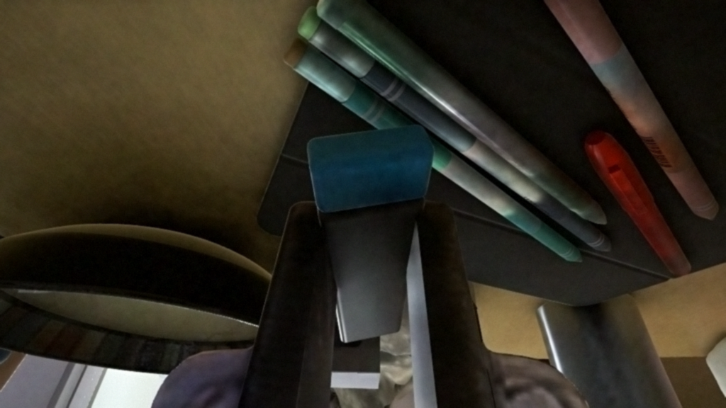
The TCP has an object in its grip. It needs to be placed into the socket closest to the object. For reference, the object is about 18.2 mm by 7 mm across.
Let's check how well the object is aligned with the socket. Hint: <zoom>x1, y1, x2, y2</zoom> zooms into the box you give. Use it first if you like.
<zoom>230, 148, 490, 408</zoom>
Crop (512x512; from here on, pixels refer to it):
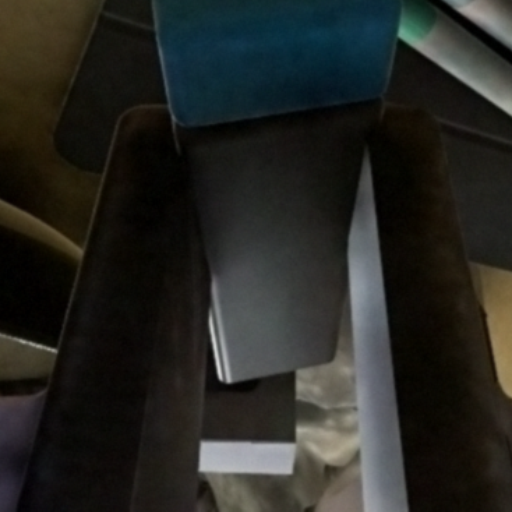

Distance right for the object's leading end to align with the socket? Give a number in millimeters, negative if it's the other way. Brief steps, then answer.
Leading end at (274,353), socket at (198,356)
Gap along the axis ≈ 24.2 mm
Pushed straight in, it lands at (274,391)
Its miss has a component of 77.2 px right
Scale that way ≈ 5.35 px/mm
Offset = 77.2 / 5.35 = 14.4 mm
Final answer: -14.4

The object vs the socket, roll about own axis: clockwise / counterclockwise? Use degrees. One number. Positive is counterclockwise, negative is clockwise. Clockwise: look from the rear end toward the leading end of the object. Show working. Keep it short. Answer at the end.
Across its leading end, its midline runs from (216,365) to (331,342)
Matched to the socket, that would run from (215,352) to (333,355)
So it's rolled about 13° counterclockwise
Final answer: 13

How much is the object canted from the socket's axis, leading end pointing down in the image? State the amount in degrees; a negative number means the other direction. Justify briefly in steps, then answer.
Leading end at (274,353)
50 mm back along its center line: (275,162)
If it were straight, that would be at (273,201)
The difference has a component of 39.9 px up in the image
At about 9.19 px/mm, that's 39.9 / 9.19 = 4.3 mm
Its rear end leans asin(4.3 / 50) = 5° that way, so its leading end points down in the image
Final answer: 5

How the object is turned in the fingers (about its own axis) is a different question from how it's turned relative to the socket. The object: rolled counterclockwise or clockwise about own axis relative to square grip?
Counterclockwise

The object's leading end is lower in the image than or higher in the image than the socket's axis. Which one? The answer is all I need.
Lower

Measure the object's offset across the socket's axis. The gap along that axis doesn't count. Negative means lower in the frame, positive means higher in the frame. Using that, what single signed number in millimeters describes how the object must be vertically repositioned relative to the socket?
+6.3 mm
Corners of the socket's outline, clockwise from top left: (141,322), (261,325), (259,392), (132,389)
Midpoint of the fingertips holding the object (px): (280,165)
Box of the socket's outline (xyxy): [132, 322, 261, 392]
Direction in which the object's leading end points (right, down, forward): [0.01, 0.65, 0.76]
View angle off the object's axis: 20 degrees
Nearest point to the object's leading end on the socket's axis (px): (183,313)
